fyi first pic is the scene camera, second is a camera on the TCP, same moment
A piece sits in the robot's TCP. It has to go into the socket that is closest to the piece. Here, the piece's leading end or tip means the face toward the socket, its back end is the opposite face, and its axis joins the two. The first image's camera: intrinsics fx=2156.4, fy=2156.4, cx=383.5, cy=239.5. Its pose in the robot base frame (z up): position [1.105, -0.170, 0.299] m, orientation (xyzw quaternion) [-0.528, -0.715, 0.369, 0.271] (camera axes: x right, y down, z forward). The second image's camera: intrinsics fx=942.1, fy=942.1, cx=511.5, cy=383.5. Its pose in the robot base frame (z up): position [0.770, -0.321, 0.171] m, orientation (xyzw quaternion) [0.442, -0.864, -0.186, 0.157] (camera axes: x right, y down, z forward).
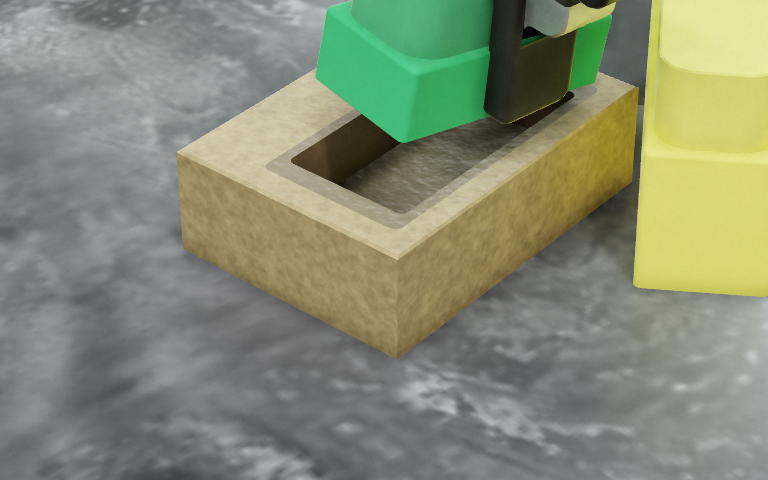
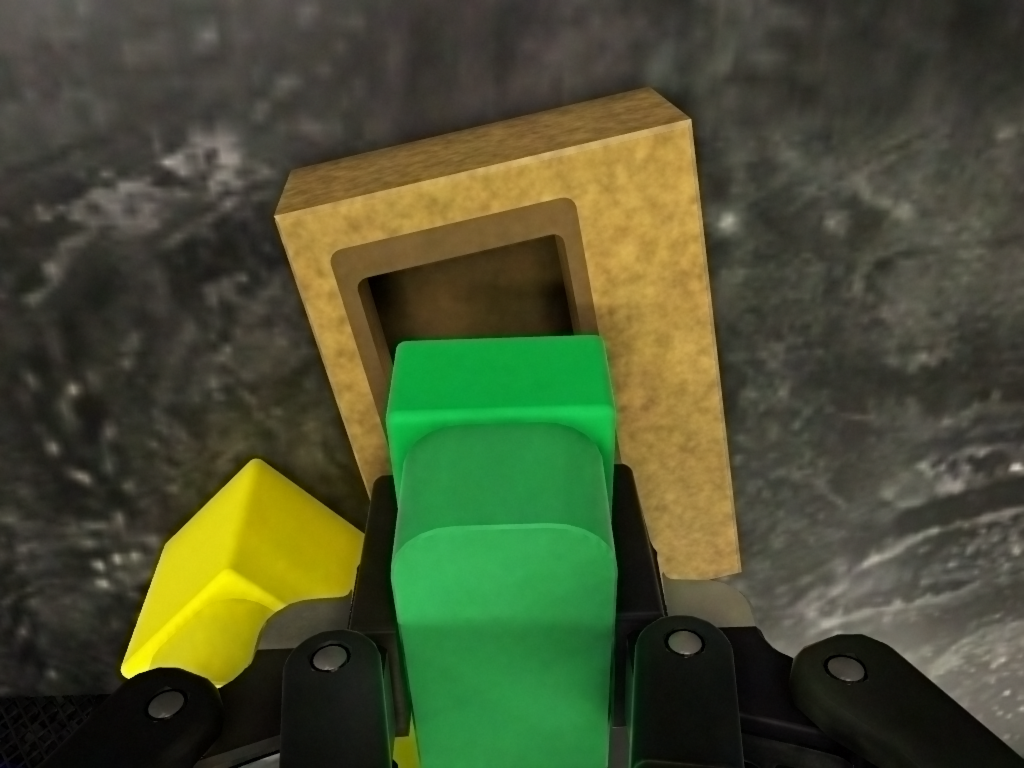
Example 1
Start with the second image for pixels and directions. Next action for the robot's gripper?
Swing the piece's back end 6.6° right and 7.7° towards the camera, pivoting on its leading end. Twist it 9.3° counterclockwise, as seen from its back end. Move the piece 1 mm right and 6 mm towards the camera. Then push it straight in.
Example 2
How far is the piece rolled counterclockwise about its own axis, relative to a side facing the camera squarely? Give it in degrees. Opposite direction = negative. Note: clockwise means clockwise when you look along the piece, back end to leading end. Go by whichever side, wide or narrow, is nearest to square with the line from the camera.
+1.4
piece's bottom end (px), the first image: (458, 79)
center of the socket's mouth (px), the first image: (435, 126)
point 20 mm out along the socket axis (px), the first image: (436, 53)
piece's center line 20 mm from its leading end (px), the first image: (474, 4)
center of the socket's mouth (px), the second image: (500, 428)
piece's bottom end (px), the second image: (506, 492)
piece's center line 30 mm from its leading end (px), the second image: (508, 633)
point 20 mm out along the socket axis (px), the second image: (513, 491)
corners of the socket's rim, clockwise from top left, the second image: (354, 280), (562, 231), (622, 550), (449, 591)
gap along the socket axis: 11 mm
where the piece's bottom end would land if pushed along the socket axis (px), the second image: (500, 459)
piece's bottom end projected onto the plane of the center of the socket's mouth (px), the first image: (457, 117)
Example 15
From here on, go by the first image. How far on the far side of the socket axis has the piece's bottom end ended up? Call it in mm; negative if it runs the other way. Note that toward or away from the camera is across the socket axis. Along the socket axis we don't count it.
+4
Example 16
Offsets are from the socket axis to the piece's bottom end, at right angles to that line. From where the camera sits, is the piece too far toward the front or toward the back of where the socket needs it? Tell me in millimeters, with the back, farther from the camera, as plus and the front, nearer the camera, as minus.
+4 mm
